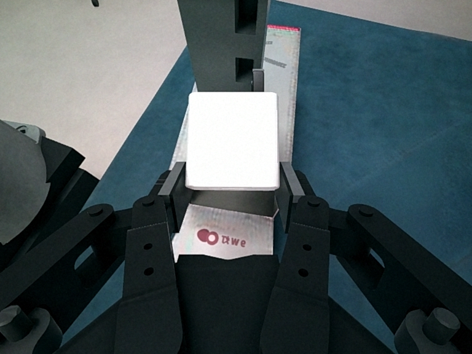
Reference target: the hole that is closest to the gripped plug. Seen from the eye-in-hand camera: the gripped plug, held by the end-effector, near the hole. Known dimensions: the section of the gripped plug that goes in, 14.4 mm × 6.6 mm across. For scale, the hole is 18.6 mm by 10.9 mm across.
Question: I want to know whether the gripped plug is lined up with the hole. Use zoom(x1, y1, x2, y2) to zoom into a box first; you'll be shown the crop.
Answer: zoom(190, 40, 330, 180)
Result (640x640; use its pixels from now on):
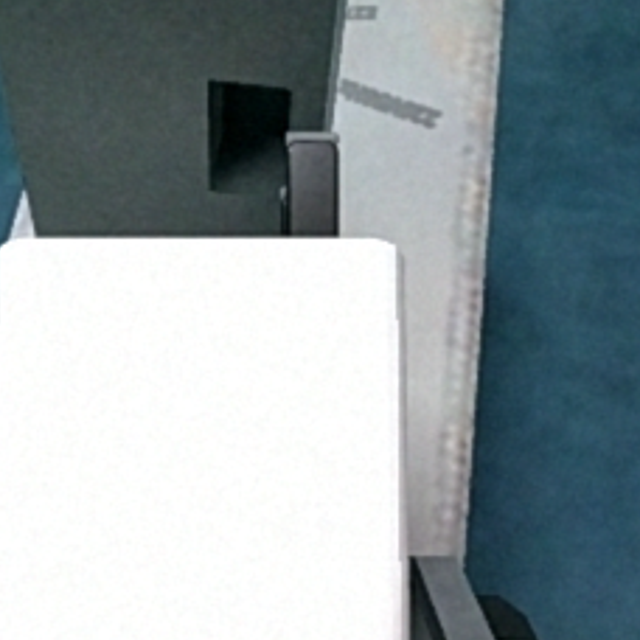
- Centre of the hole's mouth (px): (248, 143)
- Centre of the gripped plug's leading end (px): (308, 161)
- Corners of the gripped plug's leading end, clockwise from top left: (286, 129), (339, 129), (328, 190), (281, 190)
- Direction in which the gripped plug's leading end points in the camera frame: [0.01, -0.99, 0.12]
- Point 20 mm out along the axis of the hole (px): (223, 258)
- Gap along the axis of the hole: 3.3 mm
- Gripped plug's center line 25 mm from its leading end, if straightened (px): (281, 312)
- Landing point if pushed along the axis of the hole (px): (312, 143)

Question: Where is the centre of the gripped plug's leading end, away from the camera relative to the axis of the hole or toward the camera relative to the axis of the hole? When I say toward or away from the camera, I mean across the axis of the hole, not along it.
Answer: Toward

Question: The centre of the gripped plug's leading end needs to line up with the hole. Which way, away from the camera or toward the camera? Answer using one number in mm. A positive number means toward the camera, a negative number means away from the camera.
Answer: -2.1

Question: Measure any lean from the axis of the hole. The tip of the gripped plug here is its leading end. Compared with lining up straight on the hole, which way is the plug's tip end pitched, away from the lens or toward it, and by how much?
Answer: Toward the lens, 15°

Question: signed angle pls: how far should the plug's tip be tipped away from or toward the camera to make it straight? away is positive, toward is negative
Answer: +15°

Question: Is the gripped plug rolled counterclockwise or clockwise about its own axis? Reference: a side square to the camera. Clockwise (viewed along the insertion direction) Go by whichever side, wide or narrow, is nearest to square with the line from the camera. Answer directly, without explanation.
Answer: Clockwise

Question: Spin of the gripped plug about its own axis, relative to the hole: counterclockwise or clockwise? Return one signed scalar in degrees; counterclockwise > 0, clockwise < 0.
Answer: -1

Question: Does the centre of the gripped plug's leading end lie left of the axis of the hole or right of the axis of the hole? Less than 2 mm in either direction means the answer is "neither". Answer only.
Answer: Right

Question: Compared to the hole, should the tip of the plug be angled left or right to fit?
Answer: Right.

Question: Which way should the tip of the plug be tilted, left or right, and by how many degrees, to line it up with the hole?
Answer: Right, 10 degrees
